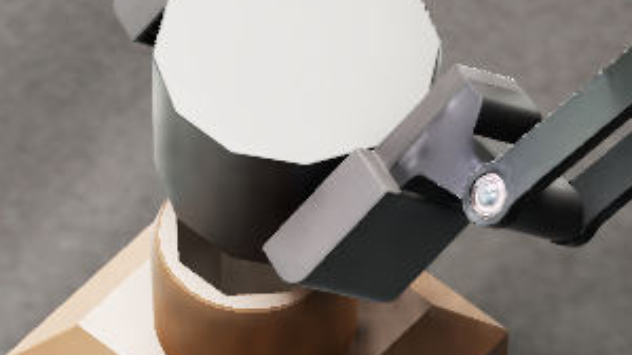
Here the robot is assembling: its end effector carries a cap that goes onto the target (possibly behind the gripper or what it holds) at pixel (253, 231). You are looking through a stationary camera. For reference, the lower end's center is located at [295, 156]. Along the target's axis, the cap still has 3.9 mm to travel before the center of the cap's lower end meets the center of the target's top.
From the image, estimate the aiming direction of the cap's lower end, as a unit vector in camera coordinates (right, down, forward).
[-0.02, 0.60, 0.80]
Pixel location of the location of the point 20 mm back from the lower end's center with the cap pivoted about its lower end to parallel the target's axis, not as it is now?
[293, 58]
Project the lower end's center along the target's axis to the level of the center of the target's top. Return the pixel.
[295, 175]
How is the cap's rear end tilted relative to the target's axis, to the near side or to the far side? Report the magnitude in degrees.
0°
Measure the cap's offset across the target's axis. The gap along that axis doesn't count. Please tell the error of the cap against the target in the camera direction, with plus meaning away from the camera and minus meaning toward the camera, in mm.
+9 mm
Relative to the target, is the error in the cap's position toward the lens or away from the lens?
Away from the lens
